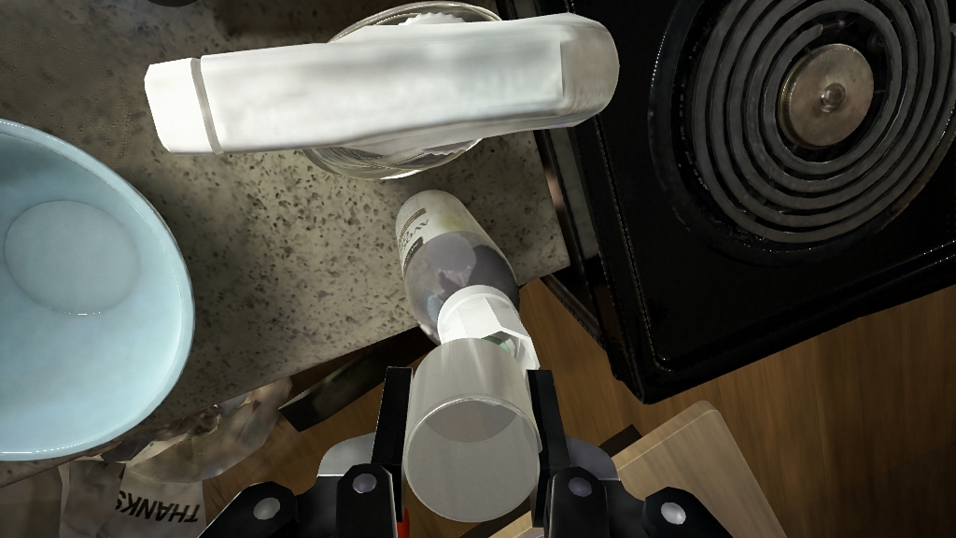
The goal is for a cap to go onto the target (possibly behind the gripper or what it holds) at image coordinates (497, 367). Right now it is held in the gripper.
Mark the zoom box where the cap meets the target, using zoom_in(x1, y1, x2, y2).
zoom_in(370, 270, 610, 510)
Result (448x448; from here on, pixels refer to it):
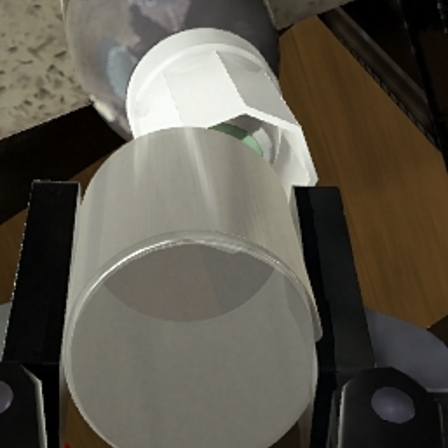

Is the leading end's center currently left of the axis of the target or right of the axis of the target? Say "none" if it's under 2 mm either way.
left

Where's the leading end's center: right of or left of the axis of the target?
left

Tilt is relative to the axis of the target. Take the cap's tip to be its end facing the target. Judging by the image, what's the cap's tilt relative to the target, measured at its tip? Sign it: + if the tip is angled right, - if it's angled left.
5°

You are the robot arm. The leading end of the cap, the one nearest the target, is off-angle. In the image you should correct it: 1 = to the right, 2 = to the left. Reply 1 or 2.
2

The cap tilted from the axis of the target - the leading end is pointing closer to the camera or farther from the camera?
farther
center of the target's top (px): (238, 182)
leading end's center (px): (185, 228)
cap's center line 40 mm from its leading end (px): (192, 354)
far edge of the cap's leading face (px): (220, 321)
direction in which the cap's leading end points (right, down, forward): [-0.04, -0.18, 0.98]
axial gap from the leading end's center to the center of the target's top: 13.7 mm
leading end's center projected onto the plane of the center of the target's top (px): (172, 189)
